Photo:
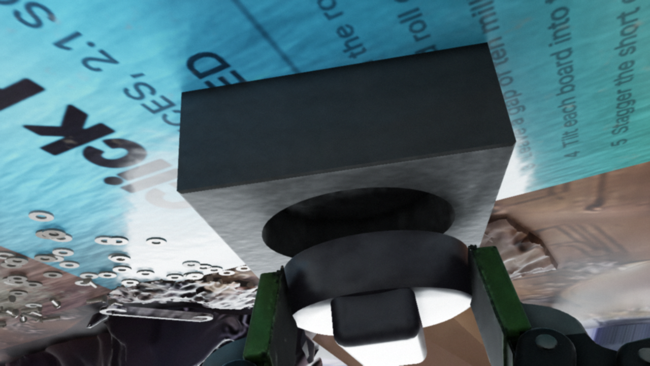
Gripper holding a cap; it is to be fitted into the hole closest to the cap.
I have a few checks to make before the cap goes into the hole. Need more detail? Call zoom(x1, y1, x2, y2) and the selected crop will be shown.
zoom(230, 6, 590, 366)
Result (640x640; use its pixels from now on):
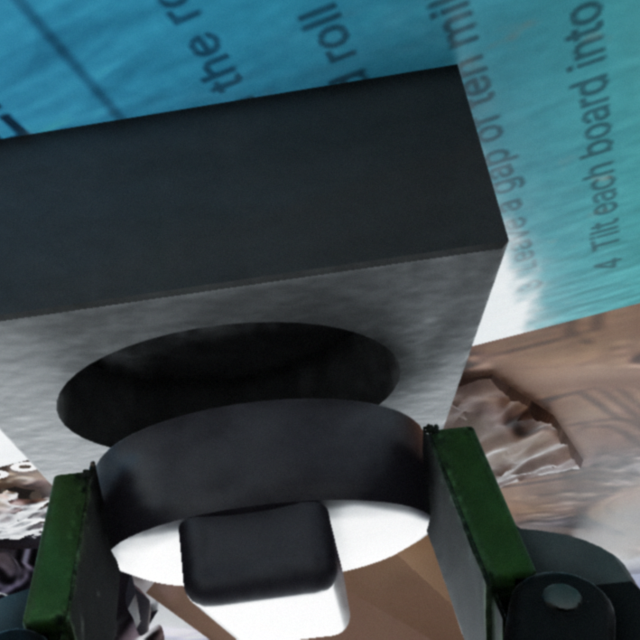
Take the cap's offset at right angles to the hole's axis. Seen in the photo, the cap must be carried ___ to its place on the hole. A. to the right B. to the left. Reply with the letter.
B
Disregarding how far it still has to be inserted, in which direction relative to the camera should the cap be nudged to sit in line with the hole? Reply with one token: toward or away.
toward
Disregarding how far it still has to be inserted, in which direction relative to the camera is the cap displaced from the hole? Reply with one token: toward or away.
away
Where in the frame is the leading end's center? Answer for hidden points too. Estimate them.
(258, 459)
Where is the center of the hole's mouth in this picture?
(227, 399)
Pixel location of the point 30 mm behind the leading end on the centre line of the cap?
(279, 623)
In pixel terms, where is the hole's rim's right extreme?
(399, 378)
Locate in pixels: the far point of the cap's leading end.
(261, 502)
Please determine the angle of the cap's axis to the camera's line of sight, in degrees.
72.5 degrees
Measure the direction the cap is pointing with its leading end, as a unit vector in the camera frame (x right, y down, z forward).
[-0.08, -0.89, 0.45]
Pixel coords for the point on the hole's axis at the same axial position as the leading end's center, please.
(233, 444)
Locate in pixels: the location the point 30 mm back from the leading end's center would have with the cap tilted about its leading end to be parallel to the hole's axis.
(279, 623)
